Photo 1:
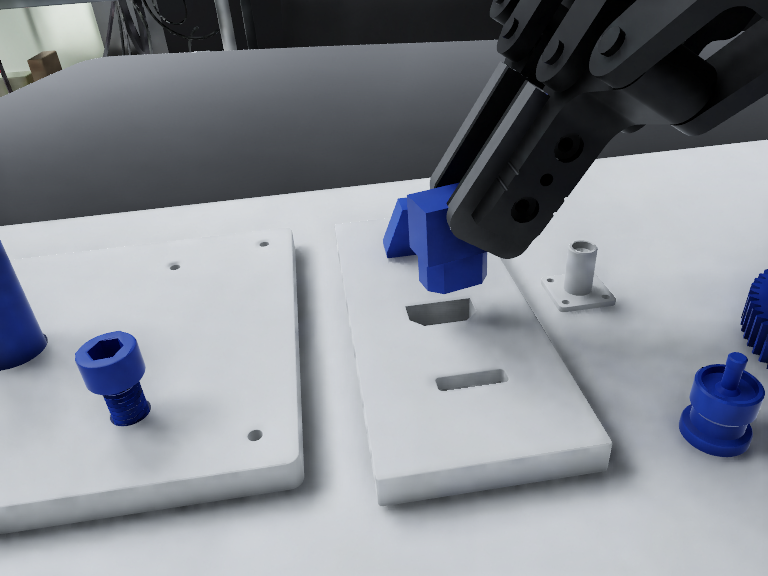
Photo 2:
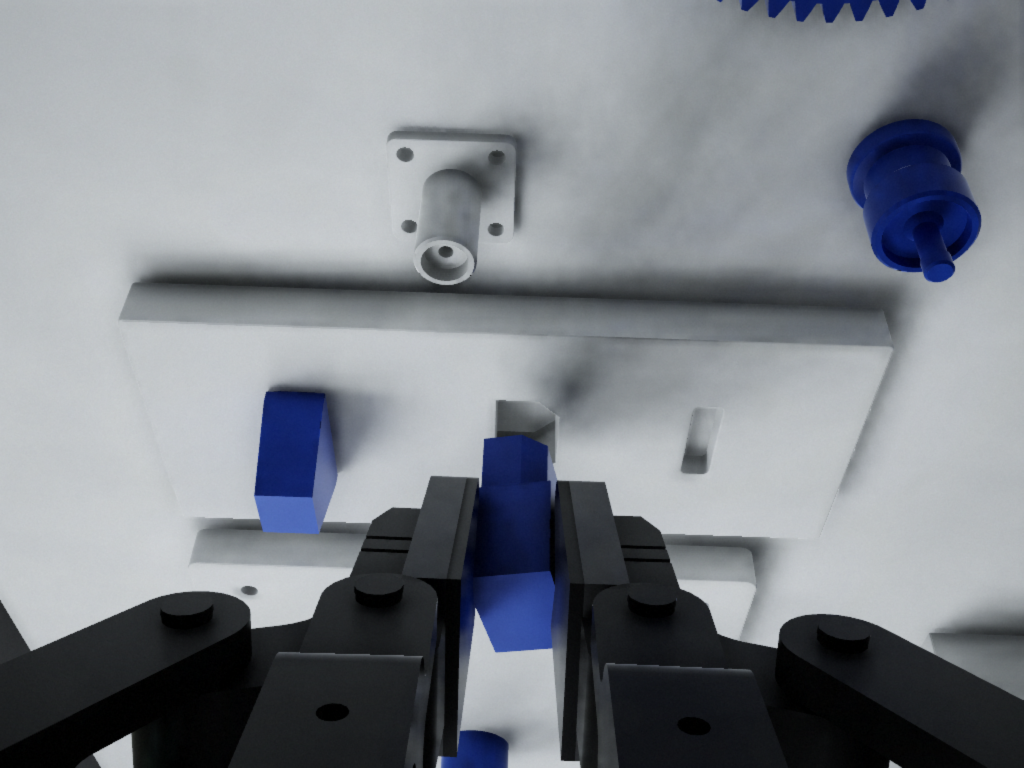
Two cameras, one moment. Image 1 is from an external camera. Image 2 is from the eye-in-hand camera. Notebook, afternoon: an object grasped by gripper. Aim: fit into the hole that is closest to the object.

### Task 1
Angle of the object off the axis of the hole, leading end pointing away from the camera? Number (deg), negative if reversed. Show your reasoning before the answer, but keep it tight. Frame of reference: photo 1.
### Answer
If it were straight, the object would be seen about 58° from end-on
It's seen about 57° from end-on
Its back end leans 58 - 57 = 1° nearer to the camera, so its leading end points further from the camera
Answer: 1
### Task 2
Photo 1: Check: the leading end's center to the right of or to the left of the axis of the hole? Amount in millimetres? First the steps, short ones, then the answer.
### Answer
Leading end at (455, 280), hole at (441, 312)
Gap along the axis ≈ 9.7 mm
Pushed straight in, it lands at (455, 309)
Its miss has a component of 14.0 px to the right
Scale that way ≈ 3.6 px/mm
Offset = 14.0 / 3.6 = 3.9 mm
Answer: Right, 3.9 mm
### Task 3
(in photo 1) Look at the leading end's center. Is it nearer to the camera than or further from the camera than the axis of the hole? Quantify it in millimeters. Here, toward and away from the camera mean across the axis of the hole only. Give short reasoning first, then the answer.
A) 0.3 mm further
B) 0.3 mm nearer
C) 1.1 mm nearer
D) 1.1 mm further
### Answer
Photo 1: leading end at (455, 280), hole at (441, 312)
Photo 2: leading end at (524, 470), hole at (526, 439)
Let g be the gap along the axis, d the offset away from photo 1's camera, and s the offset to the right in photo 1
s ≈ 3.9 mm
In photo 1 it looks 8.5 mm out along the axis: 0.82 g + 0.58 d - 0.01 s = 8.5
In photo 2 it looks -0.1 mm across the axis (right is positive): -0.97 d + 0.24 s = -0.1
Solving: g = 9.7 mm, d = 1.1 mm
Answer: D
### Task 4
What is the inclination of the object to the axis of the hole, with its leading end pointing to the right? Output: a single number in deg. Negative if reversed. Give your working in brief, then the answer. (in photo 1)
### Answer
Leading end at (455, 280)
10 mm back along its center line: (455, 248)
If it were straight, that would be at (455, 248)
The difference has a component of 0.5 px to the left
At about 3.84 px/mm, that's 0.5 / 3.84 = 0.1 mm
Its back end leans asin(0.1 / 10) = 1° that way, so its leading end points to the right
Answer: 1
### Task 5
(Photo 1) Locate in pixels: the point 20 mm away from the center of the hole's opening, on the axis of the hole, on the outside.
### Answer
(440, 249)
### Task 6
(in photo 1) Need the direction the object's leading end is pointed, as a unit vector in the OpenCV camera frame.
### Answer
[0.07, 0.84, 0.54]
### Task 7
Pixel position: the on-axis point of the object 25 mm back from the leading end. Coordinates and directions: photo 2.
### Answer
(521, 611)
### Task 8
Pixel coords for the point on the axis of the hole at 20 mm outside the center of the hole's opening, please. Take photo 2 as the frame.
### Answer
(523, 540)
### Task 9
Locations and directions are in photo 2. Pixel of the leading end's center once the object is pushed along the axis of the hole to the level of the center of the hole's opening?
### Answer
(526, 423)
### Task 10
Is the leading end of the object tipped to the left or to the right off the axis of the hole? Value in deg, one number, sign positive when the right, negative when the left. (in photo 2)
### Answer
0
